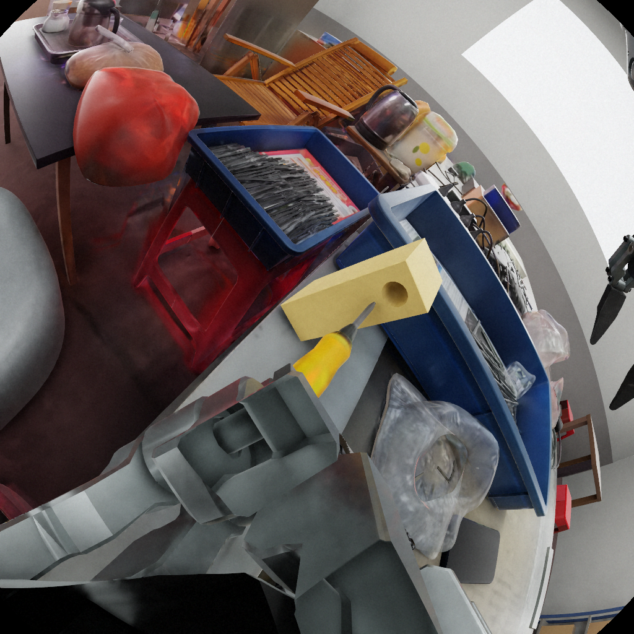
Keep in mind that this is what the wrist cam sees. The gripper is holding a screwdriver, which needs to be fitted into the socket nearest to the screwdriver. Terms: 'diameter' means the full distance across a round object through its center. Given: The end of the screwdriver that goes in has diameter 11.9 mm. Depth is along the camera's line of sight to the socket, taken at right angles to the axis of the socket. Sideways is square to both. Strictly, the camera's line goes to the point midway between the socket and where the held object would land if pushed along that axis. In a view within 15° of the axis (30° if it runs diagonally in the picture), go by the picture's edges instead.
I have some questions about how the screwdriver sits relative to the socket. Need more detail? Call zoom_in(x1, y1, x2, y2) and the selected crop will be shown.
zoom_in(310, 250, 410, 350)
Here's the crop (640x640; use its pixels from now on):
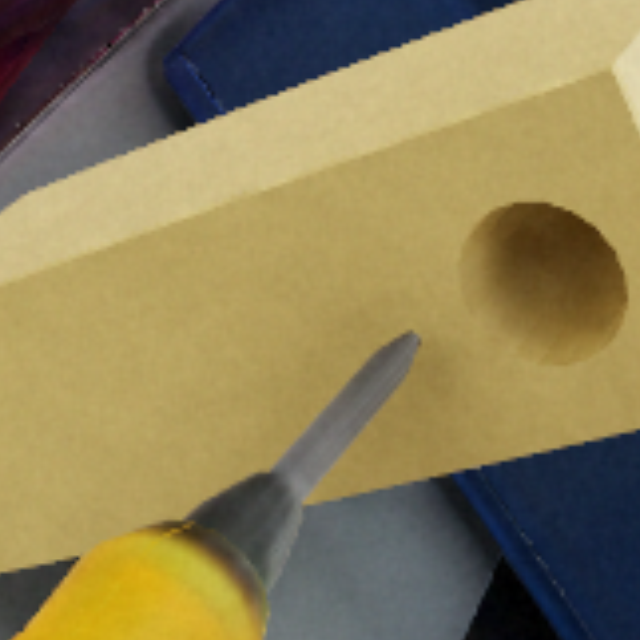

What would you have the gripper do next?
Move the screwdriver 5.5 mm right and 10.0 mm towards the camera. Then guide it straight in.

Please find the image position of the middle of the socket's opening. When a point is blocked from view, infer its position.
(541, 284)

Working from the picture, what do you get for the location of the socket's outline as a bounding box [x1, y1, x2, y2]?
[458, 201, 627, 365]

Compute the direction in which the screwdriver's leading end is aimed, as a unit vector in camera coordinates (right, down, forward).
[0.53, -0.48, 0.70]

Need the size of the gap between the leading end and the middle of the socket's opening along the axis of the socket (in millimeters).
3.4 mm

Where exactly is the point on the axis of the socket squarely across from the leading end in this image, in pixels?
(528, 302)

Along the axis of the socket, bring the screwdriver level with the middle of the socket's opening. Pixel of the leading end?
(427, 321)
